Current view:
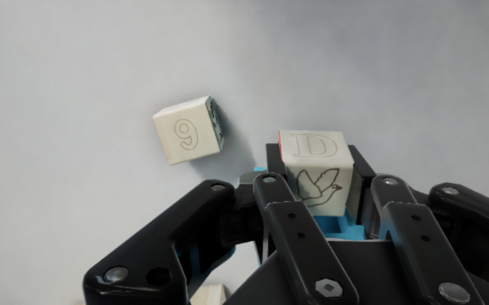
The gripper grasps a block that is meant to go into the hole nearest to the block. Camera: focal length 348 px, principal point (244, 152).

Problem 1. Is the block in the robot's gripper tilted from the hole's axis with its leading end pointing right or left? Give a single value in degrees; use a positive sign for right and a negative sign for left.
-1

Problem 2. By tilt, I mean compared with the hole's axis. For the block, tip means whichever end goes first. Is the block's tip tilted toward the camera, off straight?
Yes.

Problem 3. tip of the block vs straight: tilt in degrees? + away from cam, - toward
-8°

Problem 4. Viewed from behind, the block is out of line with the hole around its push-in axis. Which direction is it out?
Clockwise

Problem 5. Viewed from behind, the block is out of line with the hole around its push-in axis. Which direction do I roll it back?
Counterclockwise

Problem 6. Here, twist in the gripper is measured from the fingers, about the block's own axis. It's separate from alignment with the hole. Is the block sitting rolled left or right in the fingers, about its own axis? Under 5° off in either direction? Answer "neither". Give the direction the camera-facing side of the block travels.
neither
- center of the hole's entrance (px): (311, 208)
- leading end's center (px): (306, 196)
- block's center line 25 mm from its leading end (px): (313, 154)
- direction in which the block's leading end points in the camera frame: [-0.02, 0.84, 0.54]
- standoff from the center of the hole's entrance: 8.5 mm
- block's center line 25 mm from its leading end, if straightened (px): (311, 158)
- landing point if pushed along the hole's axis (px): (305, 207)
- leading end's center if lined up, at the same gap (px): (313, 197)
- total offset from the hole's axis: 3.2 mm
